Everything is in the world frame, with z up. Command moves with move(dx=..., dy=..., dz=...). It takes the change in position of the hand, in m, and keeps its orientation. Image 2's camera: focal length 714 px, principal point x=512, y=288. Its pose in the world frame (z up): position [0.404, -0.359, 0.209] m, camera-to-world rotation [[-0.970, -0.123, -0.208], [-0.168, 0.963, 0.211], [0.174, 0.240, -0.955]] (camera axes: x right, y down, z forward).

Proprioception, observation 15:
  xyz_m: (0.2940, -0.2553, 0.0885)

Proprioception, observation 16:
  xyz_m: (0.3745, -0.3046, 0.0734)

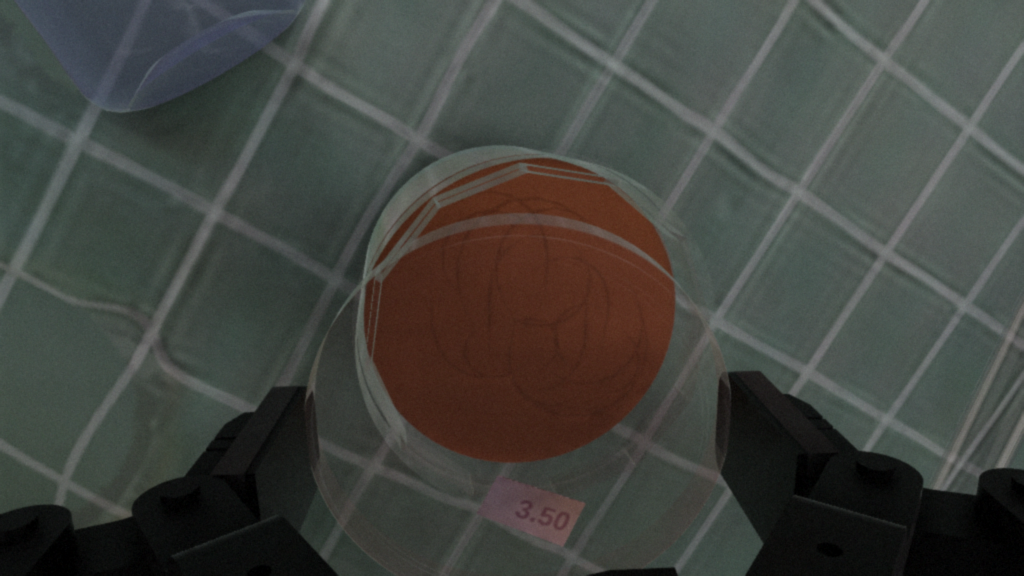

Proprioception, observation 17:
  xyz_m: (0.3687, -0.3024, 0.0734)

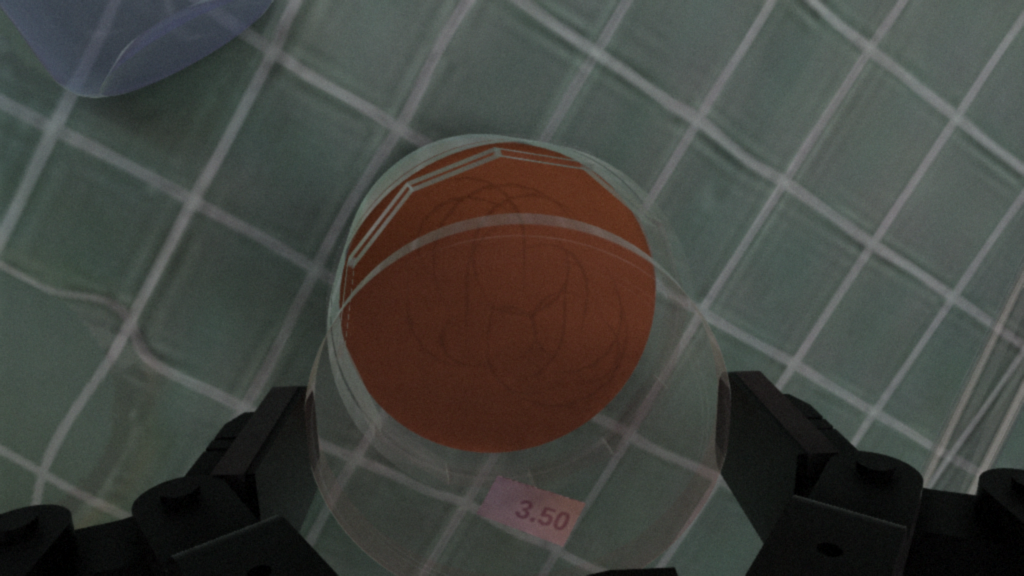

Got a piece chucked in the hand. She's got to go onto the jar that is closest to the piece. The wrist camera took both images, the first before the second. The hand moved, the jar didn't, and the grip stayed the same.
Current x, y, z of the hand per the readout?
(0.3687, -0.3024, 0.0734)
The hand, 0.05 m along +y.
move(dx=0.0000, dy=0.0500, dz=0.0000)
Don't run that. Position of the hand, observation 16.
(0.3745, -0.3046, 0.0734)
